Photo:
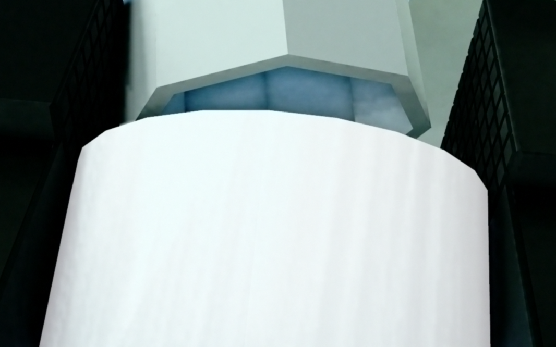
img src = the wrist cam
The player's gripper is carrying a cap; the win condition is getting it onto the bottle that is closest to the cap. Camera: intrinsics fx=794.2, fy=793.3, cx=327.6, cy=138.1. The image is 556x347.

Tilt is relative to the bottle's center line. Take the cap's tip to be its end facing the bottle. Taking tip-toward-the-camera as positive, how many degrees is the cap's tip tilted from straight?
2 degrees
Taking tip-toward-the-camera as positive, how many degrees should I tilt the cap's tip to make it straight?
-2 degrees
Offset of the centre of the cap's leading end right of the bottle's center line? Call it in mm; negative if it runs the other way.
-0.2
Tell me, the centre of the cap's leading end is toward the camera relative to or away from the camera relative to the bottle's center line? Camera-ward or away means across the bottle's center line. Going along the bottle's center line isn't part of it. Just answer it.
Toward
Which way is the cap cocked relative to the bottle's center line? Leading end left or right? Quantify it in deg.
10 degrees right
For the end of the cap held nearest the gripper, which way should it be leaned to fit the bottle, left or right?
right
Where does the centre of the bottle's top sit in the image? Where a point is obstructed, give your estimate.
(280, 136)
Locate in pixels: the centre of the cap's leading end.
(283, 196)
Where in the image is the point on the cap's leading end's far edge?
(289, 249)
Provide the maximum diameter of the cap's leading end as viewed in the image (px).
412
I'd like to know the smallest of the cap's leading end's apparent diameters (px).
137
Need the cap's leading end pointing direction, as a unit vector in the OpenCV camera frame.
[0.06, -0.92, 0.39]
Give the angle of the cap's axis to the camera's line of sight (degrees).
71
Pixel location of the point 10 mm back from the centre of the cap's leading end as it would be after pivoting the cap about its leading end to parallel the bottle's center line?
(295, 330)
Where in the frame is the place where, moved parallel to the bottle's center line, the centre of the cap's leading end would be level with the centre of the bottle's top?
(277, 127)
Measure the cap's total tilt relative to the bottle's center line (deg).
10
